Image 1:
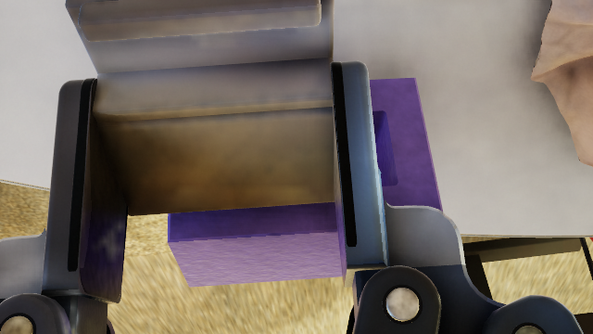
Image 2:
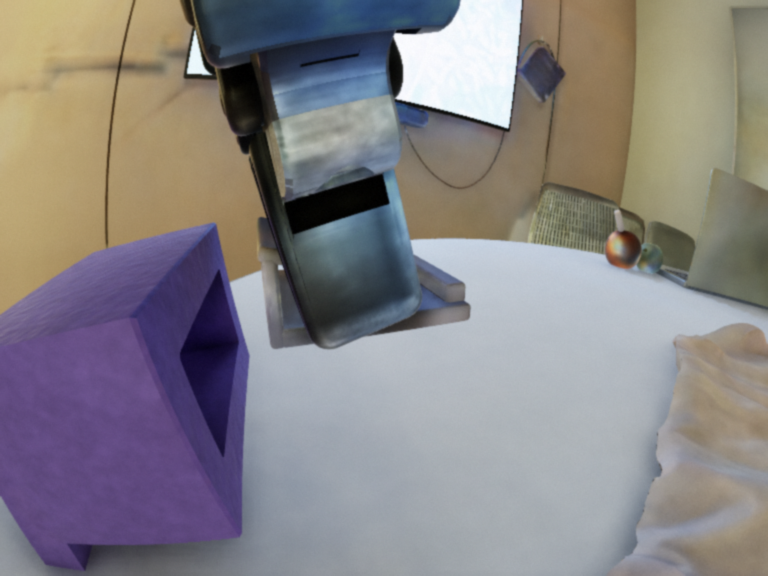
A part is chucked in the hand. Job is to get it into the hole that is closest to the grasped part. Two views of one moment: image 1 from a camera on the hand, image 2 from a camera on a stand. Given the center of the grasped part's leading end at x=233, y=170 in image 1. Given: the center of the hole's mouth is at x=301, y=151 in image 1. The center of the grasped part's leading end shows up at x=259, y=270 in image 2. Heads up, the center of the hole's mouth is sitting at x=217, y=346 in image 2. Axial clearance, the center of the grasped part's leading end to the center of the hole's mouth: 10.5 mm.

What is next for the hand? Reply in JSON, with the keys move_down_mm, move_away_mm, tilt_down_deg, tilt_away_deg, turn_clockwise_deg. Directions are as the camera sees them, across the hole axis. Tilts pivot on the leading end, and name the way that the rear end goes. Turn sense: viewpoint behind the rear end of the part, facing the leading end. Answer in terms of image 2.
{"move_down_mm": 14.0, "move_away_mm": -11.5, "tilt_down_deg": -5, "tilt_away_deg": -6, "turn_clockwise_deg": -1}
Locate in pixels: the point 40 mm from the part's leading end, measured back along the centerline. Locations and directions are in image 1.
x=200, y=33
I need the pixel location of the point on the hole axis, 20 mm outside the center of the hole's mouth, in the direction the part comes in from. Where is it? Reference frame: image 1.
x=305, y=106
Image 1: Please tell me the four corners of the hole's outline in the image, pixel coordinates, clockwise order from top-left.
x=207, y=119, x=385, y=110, x=398, y=185, x=208, y=196
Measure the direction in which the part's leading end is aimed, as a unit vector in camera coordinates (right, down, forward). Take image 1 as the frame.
[0.04, 0.54, 0.84]
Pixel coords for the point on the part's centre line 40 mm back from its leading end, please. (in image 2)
x=421, y=255
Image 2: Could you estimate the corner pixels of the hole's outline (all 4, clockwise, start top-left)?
x=219, y=268, x=239, y=341, x=223, y=459, x=178, y=355
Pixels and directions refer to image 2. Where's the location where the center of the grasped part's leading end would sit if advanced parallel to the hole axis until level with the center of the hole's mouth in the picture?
x=216, y=279
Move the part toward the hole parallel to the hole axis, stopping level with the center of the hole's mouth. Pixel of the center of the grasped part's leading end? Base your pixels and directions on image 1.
x=236, y=190
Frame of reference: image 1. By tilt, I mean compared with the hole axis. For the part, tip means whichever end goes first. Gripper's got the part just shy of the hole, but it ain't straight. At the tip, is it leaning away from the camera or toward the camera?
Toward
